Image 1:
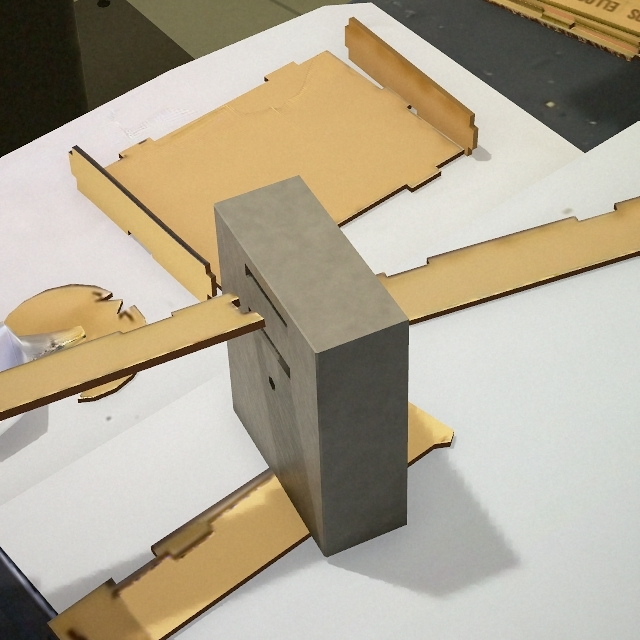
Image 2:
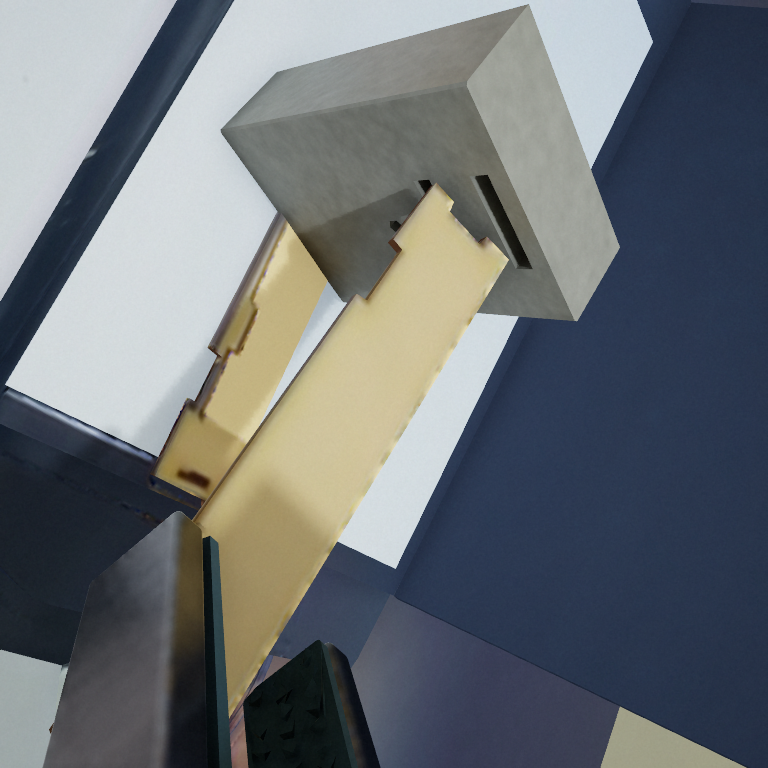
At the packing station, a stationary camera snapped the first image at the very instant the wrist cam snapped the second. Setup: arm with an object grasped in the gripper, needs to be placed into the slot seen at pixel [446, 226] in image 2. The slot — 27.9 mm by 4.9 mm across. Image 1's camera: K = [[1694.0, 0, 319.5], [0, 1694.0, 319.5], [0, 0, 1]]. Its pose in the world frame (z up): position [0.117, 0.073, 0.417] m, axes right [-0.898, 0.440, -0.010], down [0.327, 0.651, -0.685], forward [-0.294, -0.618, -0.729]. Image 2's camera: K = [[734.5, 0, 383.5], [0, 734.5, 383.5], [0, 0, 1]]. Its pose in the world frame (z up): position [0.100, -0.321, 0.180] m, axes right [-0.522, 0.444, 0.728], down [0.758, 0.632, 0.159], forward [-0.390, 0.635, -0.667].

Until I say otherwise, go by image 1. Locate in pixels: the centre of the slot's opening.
(269, 342)
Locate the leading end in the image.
(249, 308)
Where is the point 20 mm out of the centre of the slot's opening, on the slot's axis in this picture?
(203, 366)
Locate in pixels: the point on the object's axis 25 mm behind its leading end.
(166, 337)
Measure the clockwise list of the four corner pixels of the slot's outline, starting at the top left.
(248, 305), (289, 368), (290, 380), (249, 318)
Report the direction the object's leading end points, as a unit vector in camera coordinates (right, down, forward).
[0.90, -0.32, 0.31]
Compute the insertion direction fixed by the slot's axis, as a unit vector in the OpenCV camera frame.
[0.90, -0.33, 0.29]
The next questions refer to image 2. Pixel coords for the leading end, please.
(470, 223)
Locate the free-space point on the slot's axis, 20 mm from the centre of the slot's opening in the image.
(404, 283)
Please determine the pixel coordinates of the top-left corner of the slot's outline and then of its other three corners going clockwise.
(413, 180), (429, 179), (476, 267), (461, 267)
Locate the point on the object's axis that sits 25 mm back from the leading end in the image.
(417, 301)
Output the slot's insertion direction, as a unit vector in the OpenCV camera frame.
[0.52, -0.76, 0.39]
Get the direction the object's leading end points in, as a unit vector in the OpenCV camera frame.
[0.50, -0.77, 0.40]
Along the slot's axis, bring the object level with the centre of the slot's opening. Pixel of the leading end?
(478, 212)
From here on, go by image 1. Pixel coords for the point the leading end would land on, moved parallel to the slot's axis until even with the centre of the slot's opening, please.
(261, 304)
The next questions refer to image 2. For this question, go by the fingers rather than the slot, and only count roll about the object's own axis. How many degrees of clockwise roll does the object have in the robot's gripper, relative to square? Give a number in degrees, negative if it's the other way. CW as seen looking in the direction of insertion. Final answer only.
-9
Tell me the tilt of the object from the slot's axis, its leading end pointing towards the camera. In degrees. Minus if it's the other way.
-1
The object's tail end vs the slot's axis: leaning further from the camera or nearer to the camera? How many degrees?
Nearer, 1°
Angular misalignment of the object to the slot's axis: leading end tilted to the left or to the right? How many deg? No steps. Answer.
Left, 1°
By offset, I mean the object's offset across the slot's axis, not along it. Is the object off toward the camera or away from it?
toward
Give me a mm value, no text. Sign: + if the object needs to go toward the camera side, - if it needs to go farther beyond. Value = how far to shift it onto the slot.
-11.6
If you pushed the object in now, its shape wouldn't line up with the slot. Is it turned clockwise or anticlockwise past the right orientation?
It's turned anticlockwise past it.
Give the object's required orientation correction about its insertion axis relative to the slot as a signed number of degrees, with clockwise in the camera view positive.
22°
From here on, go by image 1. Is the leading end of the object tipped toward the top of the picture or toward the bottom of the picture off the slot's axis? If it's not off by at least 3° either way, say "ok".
ok
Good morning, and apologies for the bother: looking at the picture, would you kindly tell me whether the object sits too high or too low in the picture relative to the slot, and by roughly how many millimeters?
Too high, by 10.8 mm
